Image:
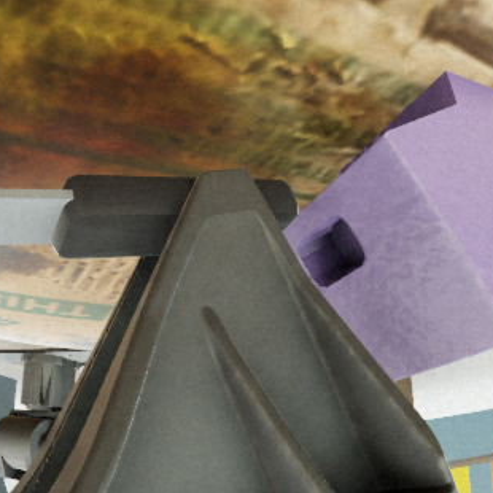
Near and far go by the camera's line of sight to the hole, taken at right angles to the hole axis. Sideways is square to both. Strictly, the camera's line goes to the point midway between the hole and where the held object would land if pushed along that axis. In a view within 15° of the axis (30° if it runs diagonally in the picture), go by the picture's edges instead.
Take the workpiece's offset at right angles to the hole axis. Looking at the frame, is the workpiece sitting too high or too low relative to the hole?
Too high
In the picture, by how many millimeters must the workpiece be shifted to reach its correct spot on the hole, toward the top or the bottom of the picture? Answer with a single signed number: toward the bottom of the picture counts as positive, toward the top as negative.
+15 mm
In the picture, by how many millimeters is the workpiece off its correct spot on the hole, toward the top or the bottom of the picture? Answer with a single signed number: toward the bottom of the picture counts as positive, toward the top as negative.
-15 mm
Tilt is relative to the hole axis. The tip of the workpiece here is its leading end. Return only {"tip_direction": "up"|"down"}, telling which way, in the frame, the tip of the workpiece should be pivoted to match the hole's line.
{"tip_direction": "up"}
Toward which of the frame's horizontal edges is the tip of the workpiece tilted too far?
Toward the bottom edge
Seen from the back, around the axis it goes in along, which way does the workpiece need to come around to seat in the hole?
Clockwise
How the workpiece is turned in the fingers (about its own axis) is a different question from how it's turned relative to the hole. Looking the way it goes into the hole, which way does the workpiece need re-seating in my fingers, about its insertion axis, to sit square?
Clockwise
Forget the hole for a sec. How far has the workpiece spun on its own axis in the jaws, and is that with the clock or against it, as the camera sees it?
6 degrees against the clock
